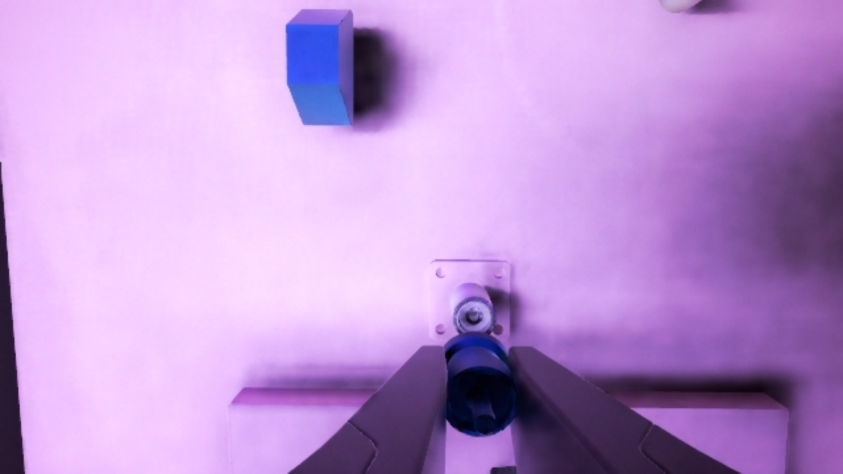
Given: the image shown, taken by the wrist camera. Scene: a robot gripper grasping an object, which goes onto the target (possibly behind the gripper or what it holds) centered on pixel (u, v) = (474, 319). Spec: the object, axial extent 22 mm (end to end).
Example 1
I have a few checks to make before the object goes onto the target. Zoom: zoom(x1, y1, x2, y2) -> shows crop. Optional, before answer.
zoom(400, 240, 600, 440)
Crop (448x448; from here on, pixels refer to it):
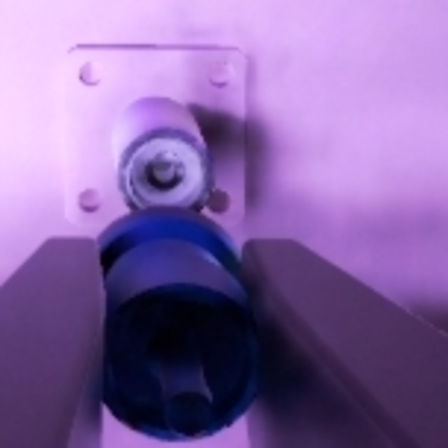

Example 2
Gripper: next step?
Swing the object's back end 6° toward the viewer, pivoting on its leading end. Shift the object 2.3 mm to the right and 7.8 mm toward the viewer. Then guide it straight on.
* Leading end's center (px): (162, 280)
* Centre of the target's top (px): (166, 177)
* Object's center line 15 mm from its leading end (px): (179, 367)
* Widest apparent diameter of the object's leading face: 165 px
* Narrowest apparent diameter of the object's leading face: 152 px
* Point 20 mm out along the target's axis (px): (186, 249)
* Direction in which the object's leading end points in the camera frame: [0.00, -0.21, 0.98]
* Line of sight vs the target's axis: 15°
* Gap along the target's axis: 2.5 mm
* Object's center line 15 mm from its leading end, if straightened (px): (176, 348)
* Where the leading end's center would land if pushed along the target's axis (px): (160, 270)
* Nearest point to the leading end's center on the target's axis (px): (168, 185)
